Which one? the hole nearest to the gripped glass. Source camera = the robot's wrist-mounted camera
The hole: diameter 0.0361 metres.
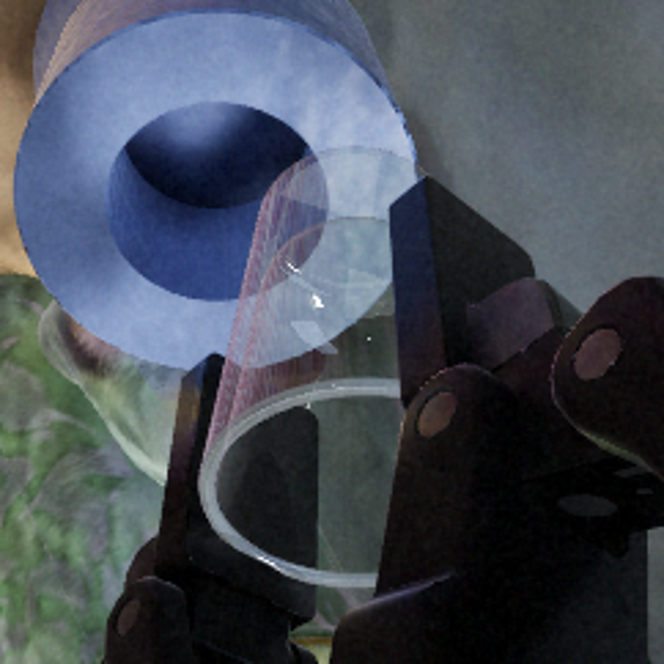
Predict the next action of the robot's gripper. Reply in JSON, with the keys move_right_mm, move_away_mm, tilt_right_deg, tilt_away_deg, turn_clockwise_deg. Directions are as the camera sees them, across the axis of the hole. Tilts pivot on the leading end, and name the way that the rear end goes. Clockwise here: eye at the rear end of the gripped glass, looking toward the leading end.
{"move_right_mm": -21.4, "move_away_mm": -3.3, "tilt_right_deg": 7, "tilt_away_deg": -7, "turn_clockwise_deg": 0}
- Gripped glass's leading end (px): (354, 221)
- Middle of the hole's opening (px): (216, 206)
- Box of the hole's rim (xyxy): [104, 101, 328, 301]
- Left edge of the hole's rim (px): (106, 220)
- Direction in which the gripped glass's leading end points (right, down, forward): [0.01, -0.50, 0.87]
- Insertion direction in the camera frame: [-0.09, -0.37, 0.93]
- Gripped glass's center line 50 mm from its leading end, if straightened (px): (403, 417)
